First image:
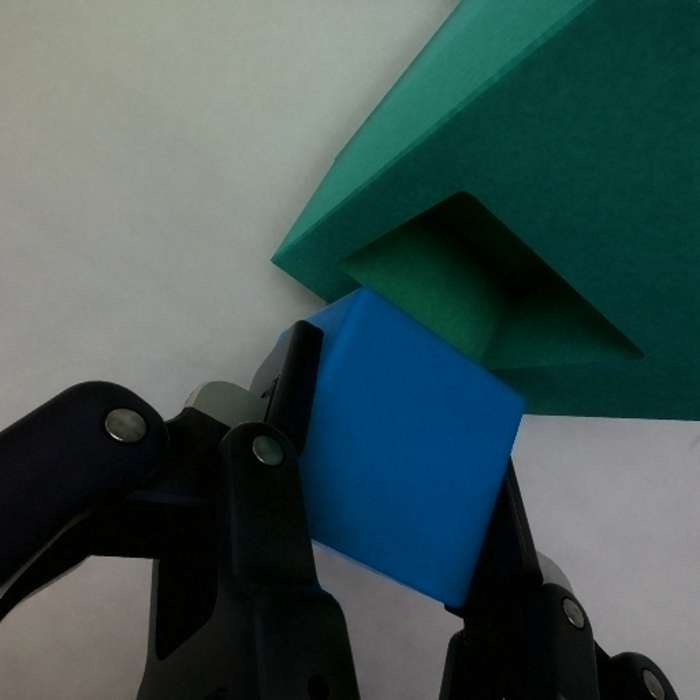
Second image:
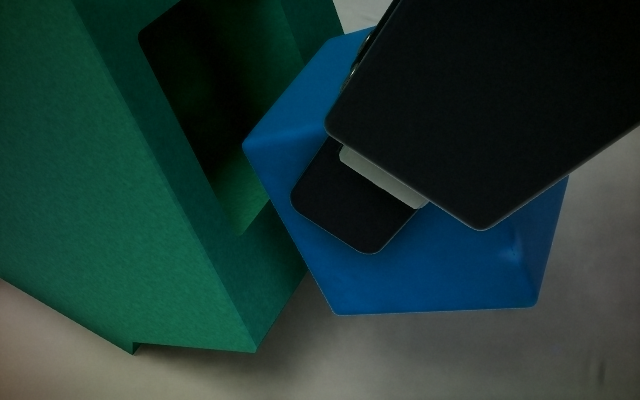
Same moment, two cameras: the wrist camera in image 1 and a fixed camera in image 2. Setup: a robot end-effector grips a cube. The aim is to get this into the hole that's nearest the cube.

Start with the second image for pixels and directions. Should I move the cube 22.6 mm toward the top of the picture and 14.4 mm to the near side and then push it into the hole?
No. Swing the cube's tail end 5° toward the bottom of the picture, pivoting on its leading end. Then make that move, and slide it straight in.

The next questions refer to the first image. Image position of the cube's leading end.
(393, 359)

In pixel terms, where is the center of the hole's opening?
(471, 304)

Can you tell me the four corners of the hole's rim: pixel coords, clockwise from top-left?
(334, 264), (464, 187), (649, 358), (474, 371)

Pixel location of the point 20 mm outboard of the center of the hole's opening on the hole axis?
(434, 381)

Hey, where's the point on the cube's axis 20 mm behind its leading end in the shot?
(364, 427)

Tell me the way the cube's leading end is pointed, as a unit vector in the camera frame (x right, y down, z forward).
[0.40, -0.84, 0.37]

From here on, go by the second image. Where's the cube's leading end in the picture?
(329, 173)

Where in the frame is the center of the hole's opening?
(247, 87)

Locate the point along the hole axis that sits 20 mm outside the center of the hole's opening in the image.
(319, 76)

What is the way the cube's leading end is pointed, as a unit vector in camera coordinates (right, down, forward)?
[-0.83, 0.12, 0.55]

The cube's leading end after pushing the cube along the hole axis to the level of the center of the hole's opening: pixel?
(291, 176)

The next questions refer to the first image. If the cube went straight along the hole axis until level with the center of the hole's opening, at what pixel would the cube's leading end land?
(411, 325)
